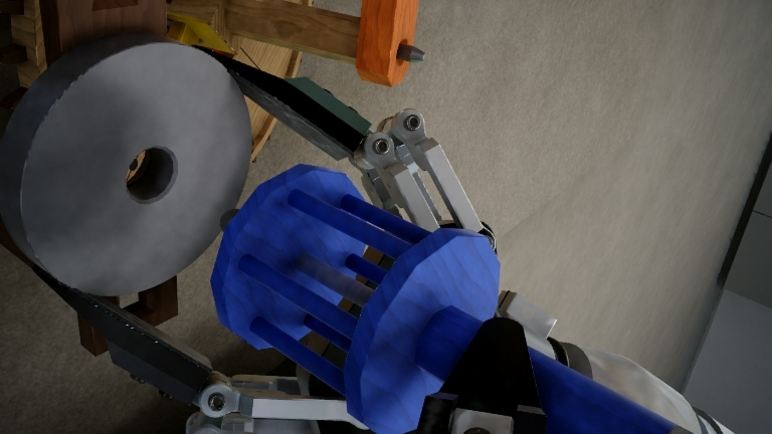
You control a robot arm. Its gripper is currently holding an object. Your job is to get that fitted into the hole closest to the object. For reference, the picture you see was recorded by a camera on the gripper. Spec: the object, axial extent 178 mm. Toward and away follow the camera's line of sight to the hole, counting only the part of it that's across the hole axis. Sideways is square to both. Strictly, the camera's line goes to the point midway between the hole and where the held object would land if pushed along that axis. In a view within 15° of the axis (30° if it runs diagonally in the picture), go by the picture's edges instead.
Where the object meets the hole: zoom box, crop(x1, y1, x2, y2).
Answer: crop(50, 50, 320, 320)
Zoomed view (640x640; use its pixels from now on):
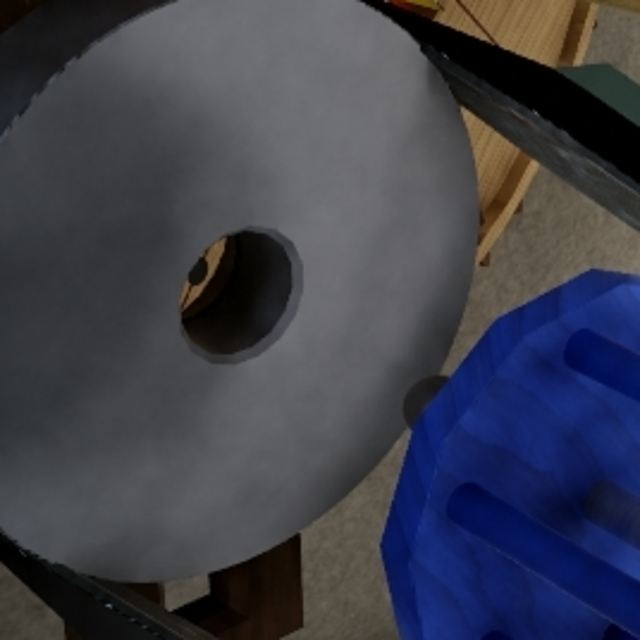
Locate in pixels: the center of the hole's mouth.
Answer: (242, 295)
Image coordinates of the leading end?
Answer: (415, 396)
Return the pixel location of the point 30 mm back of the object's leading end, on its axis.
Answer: (586, 493)
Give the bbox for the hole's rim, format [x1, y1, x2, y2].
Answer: [183, 231, 299, 359]
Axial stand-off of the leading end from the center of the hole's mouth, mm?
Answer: 31 mm
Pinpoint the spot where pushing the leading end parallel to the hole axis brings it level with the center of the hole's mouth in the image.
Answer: (256, 305)
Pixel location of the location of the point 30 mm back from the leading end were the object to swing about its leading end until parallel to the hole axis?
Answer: (597, 499)
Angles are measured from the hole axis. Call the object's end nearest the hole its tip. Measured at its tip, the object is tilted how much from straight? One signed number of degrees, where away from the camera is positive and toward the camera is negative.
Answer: +4°
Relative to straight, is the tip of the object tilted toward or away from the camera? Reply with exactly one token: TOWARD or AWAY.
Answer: AWAY
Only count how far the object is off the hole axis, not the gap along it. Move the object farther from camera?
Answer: No
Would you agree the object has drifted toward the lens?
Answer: No
